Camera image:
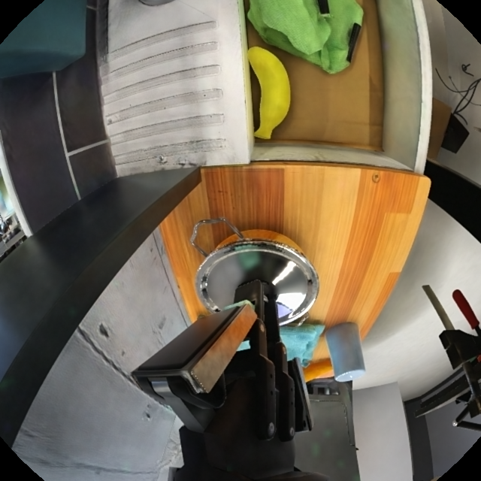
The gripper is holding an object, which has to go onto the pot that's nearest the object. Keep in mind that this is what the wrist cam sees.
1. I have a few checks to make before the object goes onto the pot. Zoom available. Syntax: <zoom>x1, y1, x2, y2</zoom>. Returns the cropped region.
<zoom>130, 170, 380, 420</zoom>
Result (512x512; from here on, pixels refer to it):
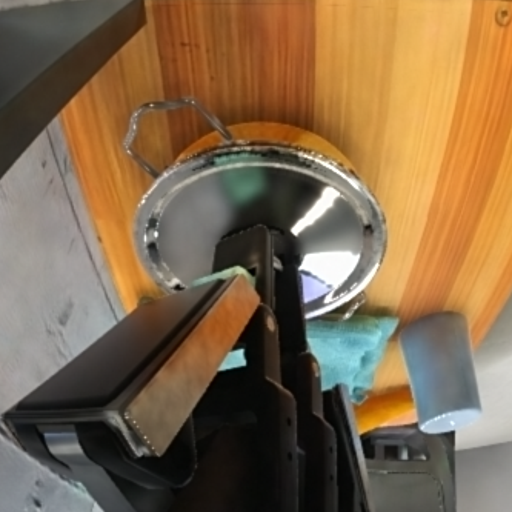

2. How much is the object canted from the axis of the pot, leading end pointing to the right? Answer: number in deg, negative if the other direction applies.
-1

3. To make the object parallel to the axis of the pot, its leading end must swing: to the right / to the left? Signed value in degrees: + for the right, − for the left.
+1

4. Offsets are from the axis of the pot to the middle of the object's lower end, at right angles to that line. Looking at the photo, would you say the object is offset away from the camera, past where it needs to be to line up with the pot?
No

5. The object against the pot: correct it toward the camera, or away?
away

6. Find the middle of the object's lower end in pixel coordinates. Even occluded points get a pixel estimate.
[259, 248]

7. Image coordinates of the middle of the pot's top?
[260, 246]

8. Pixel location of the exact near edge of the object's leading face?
[265, 159]

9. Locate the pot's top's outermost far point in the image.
[255, 316]

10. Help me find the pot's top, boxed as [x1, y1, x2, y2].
[138, 144, 384, 316]

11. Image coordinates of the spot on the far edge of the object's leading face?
[254, 310]

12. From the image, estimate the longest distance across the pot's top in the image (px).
246 px

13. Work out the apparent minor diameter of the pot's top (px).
171 px

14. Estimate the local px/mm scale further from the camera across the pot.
1.7

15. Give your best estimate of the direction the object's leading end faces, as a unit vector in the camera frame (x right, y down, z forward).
[0.09, -0.55, 0.83]

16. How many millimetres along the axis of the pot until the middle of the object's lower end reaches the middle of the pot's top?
3.6 mm

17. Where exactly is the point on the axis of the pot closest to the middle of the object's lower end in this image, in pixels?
[260, 253]

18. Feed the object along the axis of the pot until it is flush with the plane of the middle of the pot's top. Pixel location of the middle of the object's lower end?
[259, 242]

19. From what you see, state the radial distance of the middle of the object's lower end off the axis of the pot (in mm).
2.6 mm
